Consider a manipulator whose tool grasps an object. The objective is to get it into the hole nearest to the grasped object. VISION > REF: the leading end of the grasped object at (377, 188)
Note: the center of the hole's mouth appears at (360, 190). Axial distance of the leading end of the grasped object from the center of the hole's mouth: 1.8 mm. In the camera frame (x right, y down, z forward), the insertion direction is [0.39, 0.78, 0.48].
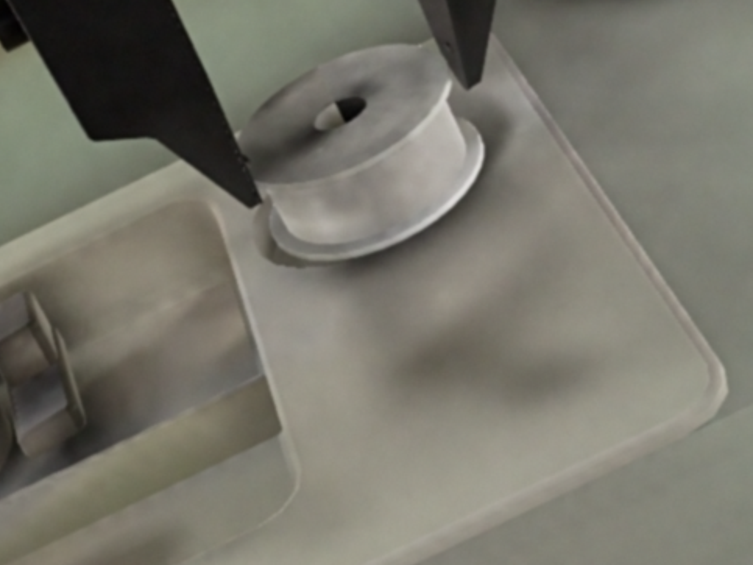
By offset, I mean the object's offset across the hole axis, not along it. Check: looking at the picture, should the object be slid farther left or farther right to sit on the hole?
Farther left
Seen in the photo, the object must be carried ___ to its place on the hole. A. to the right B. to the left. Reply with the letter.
B
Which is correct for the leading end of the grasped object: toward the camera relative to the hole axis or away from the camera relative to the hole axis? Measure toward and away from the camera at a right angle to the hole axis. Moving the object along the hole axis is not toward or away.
Toward
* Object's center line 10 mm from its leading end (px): (342, 116)
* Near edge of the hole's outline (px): (387, 247)
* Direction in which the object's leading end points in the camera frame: [0.40, 0.78, 0.49]
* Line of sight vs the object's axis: 60.7°
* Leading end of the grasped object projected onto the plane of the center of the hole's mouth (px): (383, 201)
